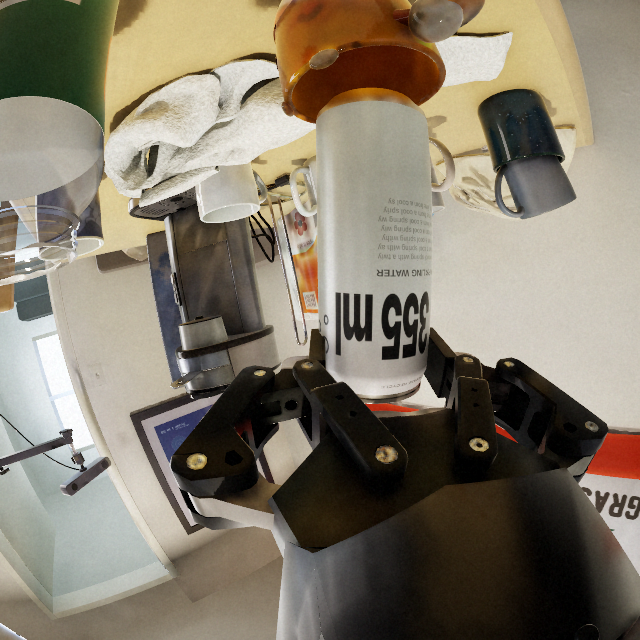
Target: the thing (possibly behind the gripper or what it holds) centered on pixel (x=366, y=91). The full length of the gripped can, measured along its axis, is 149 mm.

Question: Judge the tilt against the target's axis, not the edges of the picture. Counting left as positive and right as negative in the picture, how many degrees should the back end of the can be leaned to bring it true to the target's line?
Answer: -12°

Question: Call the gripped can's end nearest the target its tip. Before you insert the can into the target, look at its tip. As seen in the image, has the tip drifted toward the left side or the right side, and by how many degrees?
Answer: The right side, 12 degrees

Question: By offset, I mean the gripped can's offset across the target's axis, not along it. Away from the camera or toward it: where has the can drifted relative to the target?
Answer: Away from it

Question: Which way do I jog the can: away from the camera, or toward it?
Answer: toward

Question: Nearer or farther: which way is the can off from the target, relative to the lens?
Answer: Farther
